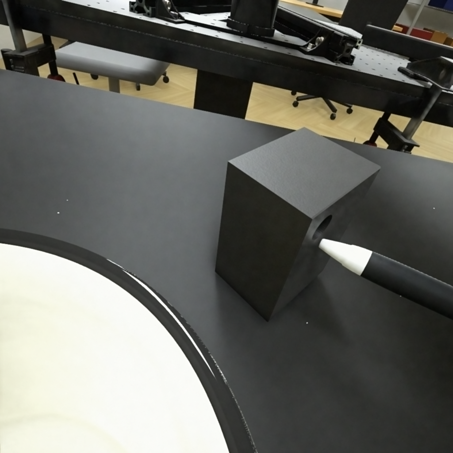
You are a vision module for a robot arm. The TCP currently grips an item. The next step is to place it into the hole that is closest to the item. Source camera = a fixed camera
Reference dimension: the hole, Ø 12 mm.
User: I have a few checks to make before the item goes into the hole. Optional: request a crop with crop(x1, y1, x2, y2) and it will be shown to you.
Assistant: crop(280, 170, 420, 310)
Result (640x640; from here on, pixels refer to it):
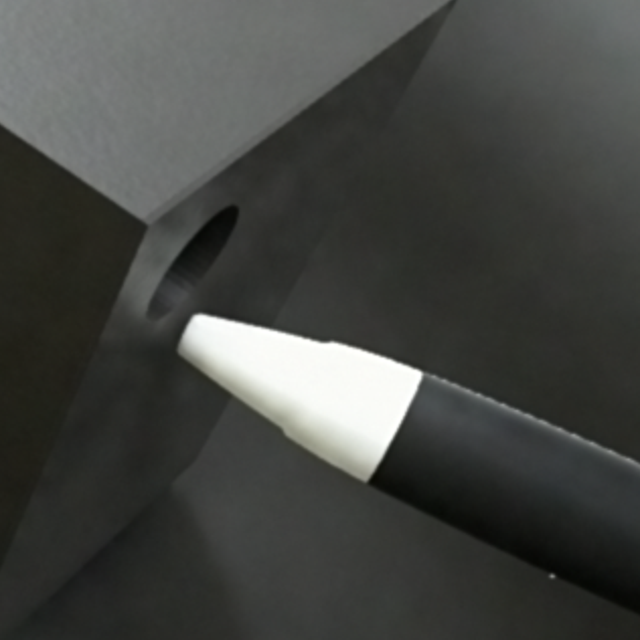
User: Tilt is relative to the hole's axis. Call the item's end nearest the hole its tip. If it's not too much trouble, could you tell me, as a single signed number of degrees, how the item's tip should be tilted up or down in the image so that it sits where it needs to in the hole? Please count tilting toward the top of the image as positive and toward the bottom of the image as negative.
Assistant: +11°
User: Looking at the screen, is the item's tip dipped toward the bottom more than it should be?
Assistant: Yes
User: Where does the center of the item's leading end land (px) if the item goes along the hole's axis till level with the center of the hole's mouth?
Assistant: (173, 323)
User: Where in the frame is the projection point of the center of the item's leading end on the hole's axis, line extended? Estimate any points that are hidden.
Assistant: (206, 273)
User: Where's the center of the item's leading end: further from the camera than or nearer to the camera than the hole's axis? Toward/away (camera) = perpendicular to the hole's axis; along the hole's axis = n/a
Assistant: Further
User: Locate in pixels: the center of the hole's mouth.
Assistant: (192, 264)
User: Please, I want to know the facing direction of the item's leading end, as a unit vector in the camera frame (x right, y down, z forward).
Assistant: [-0.83, -0.41, 0.38]
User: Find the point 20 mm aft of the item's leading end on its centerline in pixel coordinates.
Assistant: (414, 437)
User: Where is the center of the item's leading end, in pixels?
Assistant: (185, 332)
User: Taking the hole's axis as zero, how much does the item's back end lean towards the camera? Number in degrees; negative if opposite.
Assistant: -6
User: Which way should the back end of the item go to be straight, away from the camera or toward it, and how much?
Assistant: Toward the camera, 6 degrees.
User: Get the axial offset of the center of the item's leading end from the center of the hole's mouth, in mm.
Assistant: 1.4
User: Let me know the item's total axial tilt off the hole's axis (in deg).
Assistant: 13
